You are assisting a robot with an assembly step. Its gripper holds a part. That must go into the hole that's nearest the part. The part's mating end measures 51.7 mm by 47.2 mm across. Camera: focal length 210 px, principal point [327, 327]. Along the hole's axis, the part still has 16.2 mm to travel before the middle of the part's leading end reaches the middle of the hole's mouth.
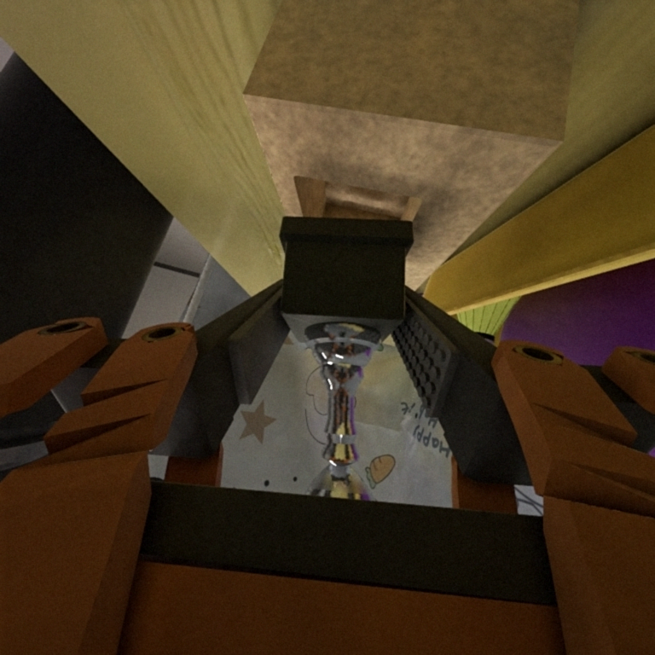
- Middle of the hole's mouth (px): [351, 232]
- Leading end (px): [343, 262]
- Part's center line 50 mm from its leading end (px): [337, 370]
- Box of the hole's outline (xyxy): [292, 174, 423, 268]
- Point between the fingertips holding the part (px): [340, 301]
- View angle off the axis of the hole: 55.9 degrees
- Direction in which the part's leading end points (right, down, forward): [0.07, -0.95, 0.31]
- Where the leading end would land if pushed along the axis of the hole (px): [351, 232]
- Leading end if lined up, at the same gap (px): [343, 262]
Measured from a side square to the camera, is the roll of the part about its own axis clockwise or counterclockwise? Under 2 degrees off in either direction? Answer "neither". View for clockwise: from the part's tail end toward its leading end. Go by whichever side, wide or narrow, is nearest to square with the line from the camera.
neither
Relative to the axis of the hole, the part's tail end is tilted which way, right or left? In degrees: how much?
Right, 10.9 degrees
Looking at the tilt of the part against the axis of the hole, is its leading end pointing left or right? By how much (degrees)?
Left, 10.9 degrees
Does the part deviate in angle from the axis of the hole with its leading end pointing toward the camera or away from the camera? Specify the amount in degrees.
Away, 9.4 degrees
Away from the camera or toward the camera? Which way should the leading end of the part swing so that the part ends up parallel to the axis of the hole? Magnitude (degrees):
Toward, 9.4 degrees
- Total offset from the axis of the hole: 0.1 mm
